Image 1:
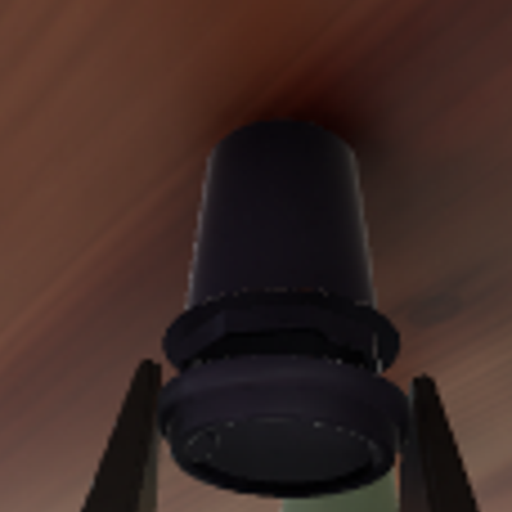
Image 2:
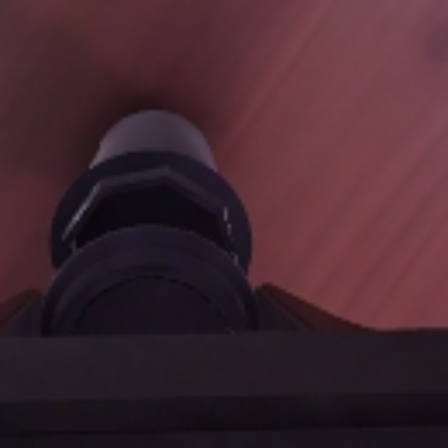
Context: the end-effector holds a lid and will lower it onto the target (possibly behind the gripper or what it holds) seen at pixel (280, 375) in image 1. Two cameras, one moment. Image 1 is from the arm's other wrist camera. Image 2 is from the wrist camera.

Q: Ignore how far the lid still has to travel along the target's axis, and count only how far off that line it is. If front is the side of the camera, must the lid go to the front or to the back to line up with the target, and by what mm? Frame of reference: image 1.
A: To the back, 7.1 mm.
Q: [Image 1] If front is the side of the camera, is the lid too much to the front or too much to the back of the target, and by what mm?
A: Too much to the front, 7.1 mm.
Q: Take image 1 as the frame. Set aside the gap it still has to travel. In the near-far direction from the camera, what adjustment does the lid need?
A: Move it farther from the camera.
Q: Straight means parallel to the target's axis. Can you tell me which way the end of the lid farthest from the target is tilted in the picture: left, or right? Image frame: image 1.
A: Left
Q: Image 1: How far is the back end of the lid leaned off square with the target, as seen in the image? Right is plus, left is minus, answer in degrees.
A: -2.1°
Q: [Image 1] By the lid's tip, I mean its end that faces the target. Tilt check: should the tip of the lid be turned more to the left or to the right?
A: left
